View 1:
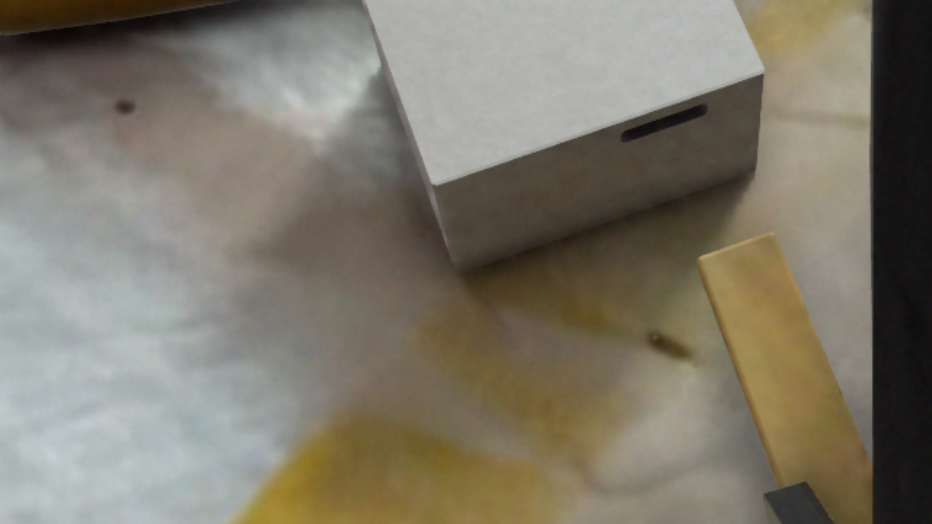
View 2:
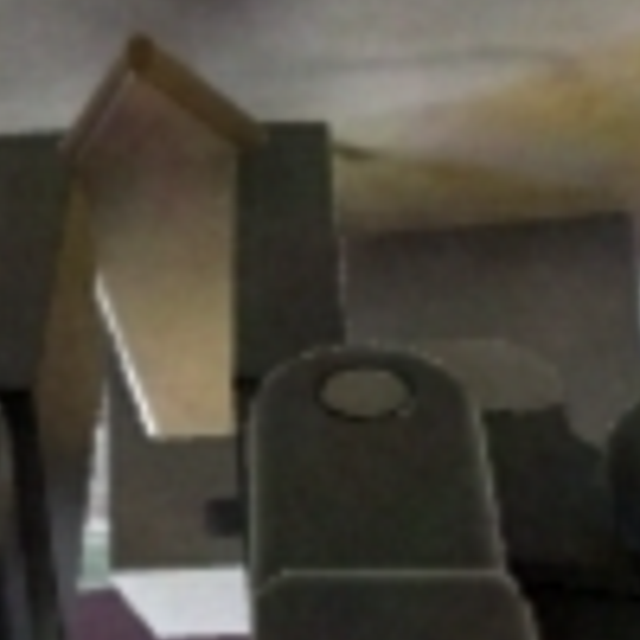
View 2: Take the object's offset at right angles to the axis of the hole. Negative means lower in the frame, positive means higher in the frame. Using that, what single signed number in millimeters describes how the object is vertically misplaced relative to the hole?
+4.6 mm
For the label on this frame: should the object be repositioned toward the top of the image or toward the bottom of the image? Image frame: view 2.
Bottom
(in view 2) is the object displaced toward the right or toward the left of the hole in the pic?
toward the left
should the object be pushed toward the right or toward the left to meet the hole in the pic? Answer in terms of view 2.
toward the right
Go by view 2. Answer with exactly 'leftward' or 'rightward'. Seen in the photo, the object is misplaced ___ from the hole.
leftward
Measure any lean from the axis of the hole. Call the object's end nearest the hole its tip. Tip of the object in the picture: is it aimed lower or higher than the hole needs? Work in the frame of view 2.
lower
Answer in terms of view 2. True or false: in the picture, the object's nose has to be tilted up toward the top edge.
True
